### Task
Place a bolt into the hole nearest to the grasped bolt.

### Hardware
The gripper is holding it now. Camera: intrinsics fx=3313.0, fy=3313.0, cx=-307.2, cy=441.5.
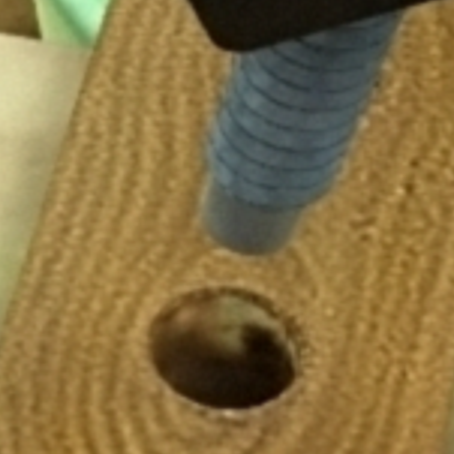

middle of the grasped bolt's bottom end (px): (246, 220)
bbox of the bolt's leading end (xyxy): [198, 182, 295, 259]
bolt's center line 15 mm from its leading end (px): (291, 104)
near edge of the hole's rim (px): (216, 405)
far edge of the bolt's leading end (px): (252, 184)
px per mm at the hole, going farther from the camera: 8.7
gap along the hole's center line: 1.7 cm
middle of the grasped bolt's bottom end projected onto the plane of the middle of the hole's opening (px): (224, 348)
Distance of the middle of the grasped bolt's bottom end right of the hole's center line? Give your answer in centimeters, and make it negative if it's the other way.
0.0
